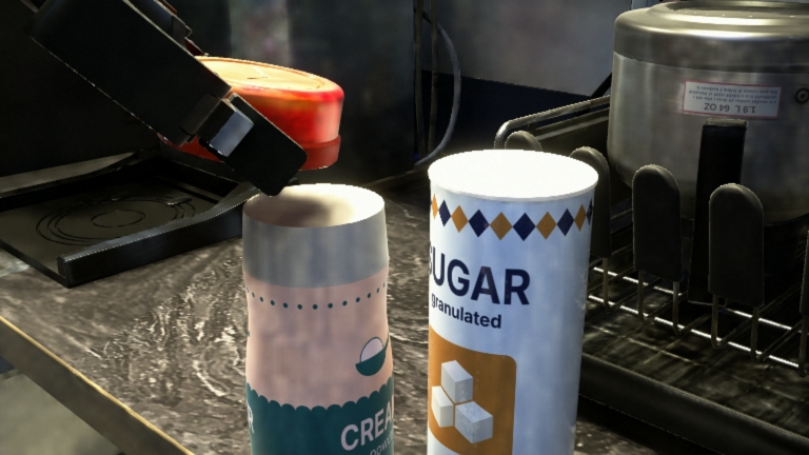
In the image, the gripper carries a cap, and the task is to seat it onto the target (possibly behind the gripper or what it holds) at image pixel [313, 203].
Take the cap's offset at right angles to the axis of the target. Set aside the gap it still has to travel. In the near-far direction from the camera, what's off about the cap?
It's too near the camera.
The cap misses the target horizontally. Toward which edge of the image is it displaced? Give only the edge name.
left
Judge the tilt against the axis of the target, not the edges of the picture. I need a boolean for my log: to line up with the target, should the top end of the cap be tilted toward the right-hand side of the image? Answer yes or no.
no
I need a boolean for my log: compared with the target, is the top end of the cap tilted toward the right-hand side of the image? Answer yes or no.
yes
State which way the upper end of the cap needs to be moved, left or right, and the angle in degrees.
Left, 11 degrees
